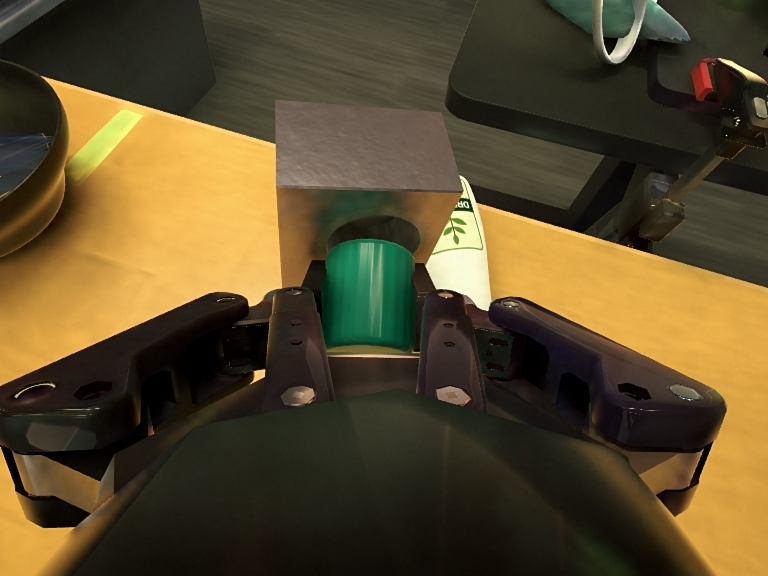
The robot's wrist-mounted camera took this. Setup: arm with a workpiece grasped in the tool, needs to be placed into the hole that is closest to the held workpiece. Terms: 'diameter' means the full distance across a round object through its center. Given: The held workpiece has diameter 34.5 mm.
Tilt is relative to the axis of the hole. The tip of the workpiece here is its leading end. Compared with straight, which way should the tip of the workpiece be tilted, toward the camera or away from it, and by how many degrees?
Away from the camera, 5.3°
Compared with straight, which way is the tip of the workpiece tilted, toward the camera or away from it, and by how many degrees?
Toward the camera, 5.3°
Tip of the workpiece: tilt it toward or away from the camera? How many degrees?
Away, 5.3°
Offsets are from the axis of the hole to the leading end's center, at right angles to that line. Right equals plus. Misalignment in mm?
-1.9 mm
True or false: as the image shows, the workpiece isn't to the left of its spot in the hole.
False
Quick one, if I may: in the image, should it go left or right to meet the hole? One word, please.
right
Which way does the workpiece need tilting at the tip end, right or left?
Left
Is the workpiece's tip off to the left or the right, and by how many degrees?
The right, 9.3°
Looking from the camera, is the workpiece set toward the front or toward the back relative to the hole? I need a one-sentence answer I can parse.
It is set toward the back.
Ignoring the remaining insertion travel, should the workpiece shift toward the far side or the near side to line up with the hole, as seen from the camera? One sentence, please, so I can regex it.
It should shift toward the near side.
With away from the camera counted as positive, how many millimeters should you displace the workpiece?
-1.1 mm
